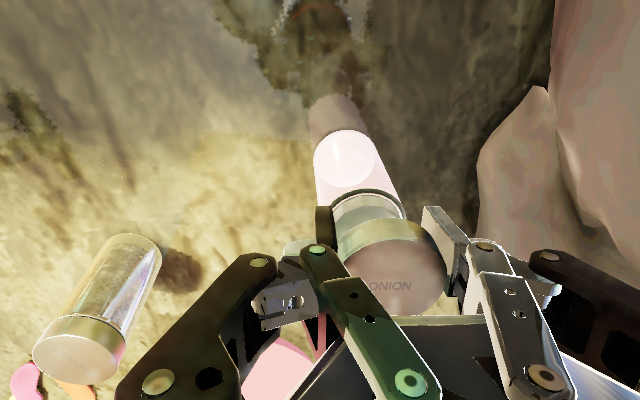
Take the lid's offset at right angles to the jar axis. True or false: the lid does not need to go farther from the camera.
False

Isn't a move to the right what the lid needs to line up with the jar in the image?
No

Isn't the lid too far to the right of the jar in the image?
Yes
